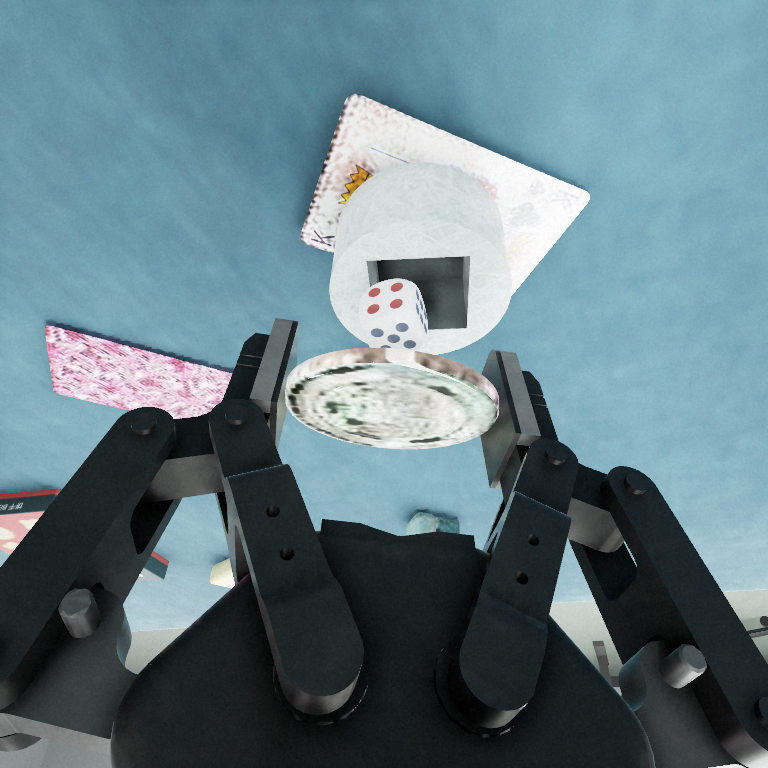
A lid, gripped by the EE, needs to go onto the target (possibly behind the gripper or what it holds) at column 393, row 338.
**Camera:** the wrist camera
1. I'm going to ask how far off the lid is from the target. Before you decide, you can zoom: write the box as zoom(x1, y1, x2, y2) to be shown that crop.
zoom(290, 260, 570, 540)
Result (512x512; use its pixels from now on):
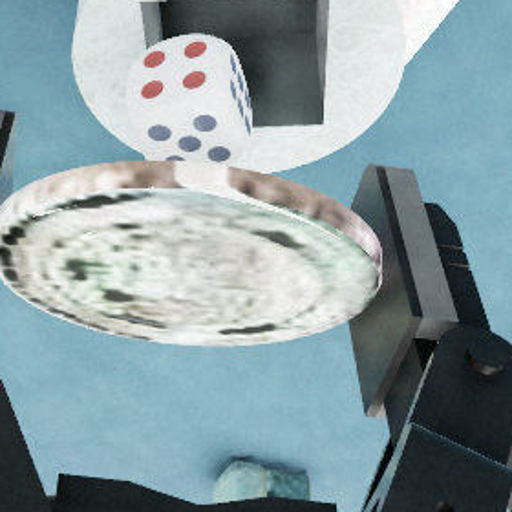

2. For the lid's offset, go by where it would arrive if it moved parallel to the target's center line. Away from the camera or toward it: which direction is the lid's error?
Away from the camera.

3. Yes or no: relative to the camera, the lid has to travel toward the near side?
Yes

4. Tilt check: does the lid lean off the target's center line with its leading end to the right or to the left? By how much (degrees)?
right, 2°

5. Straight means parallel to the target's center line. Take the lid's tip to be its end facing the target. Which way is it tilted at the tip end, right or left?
right

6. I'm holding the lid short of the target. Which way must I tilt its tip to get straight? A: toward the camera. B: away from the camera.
B
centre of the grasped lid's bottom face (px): [184, 258]
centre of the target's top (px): [189, 143]
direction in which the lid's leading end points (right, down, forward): [0.08, -0.89, 0.44]
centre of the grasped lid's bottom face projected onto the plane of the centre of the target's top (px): [188, 163]
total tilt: 12°
